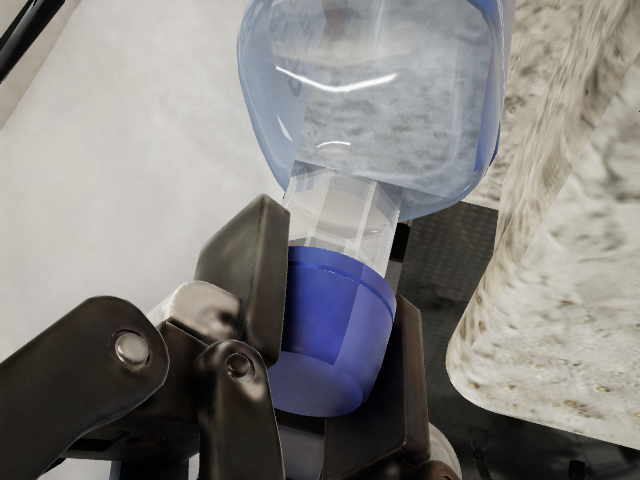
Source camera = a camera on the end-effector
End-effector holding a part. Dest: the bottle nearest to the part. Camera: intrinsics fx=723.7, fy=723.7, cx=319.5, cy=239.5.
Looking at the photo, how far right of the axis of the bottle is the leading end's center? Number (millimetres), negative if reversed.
0.6

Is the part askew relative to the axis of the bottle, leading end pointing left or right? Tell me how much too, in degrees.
Left, 2°

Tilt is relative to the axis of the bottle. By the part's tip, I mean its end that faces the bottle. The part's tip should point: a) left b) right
b
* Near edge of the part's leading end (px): (332, 246)
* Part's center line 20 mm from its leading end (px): (297, 378)
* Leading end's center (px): (319, 290)
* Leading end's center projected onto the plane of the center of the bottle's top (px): (325, 271)
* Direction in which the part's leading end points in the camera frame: [0.20, -0.77, 0.60]
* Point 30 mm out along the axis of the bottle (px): (283, 404)
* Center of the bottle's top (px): (322, 270)
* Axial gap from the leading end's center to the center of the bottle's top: 4.8 mm

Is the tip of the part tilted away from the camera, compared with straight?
Yes

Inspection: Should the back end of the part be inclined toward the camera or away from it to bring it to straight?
The back end should be inclined 3° away from the camera.
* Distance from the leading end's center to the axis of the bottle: 0.6 mm
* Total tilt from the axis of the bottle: 3°
